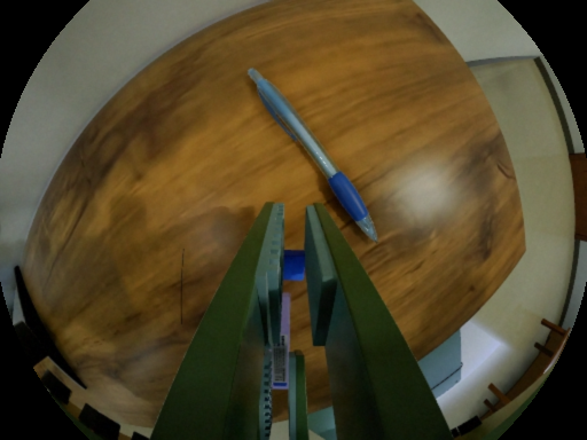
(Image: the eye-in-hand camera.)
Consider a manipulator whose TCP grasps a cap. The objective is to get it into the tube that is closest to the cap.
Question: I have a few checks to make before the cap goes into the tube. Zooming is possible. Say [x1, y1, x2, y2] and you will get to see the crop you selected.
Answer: [230, 200, 350, 320]
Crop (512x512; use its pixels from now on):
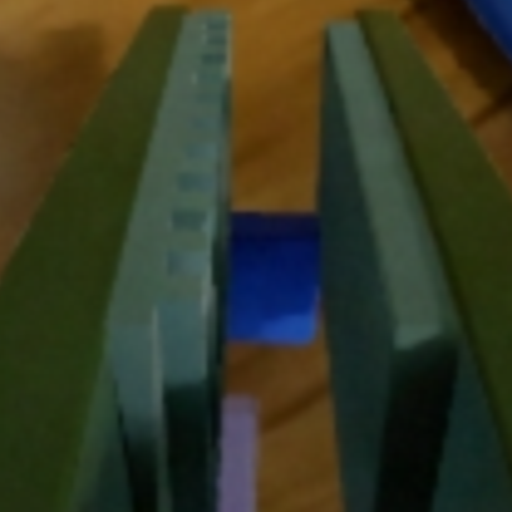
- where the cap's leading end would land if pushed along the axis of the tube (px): [266, 424]
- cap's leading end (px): [267, 332]
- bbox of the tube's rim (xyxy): [162, 396, 252, 413]
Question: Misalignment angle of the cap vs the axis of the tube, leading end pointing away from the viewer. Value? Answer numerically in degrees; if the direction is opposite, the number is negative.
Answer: 15
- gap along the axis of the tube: 10 mm
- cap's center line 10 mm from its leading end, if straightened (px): [269, 237]
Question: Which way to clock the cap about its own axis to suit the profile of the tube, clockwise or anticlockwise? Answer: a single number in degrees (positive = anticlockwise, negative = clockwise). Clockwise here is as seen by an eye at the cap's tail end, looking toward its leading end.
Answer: 3
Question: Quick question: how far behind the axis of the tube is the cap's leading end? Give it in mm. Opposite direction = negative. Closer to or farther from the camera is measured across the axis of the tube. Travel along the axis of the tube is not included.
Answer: -4
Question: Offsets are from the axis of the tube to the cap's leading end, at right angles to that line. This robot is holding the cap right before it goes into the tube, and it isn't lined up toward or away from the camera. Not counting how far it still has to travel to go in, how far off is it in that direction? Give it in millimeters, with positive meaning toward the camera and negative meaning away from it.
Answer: +4 mm
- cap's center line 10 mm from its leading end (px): [269, 248]
